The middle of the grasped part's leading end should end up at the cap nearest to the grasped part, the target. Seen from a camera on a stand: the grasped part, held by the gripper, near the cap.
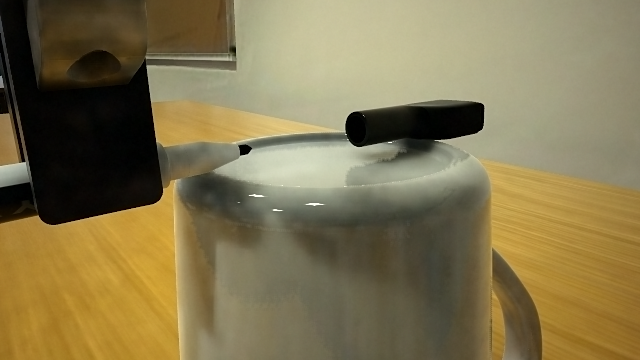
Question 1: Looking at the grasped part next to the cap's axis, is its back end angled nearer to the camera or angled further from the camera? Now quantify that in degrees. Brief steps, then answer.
If it were straight, the grasped part would be seen about 60° from end-on
It's seen about 64° from end-on
Its back end leans 64 - 60 = 4° further from the camera, so its leading end points nearer to the camera
Final answer: further, 4 degrees
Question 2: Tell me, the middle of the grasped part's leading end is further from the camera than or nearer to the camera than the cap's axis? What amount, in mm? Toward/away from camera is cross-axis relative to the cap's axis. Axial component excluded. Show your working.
Leading end at (252, 148), cap at (356, 129)
Gap along the axis ≈ 34.1 mm
Pushed straight in, it lands at (360, 130)
Its miss has a component of 4.1 px nearer to the camera
Scale that way ≈ 2.48 px/mm
Offset = 4.1 / 2.48 = 1.7 mm
Final answer: nearer, 1.7 mm
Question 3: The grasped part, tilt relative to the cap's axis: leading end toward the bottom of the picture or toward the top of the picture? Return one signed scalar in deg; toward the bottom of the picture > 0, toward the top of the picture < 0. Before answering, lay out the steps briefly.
Leading end at (252, 148)
30 mm back along its center line: (118, 172)
If it were straight, that would be at (120, 170)
The difference has a component of 2.3 px toward the bottom of the picture
At about 5.09 px/mm, that's 2.3 / 5.09 = 0.5 mm
Its back end leans asin(0.5 / 30) = 1° that way, so its leading end points toward the top of the picture
Final answer: -1
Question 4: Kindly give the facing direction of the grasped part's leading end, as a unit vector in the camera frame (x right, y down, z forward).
[0.82, -0.20, 0.54]
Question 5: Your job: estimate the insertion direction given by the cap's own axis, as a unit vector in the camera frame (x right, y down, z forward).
[0.78, -0.18, 0.60]
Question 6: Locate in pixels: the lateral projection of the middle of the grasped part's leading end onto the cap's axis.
(248, 147)
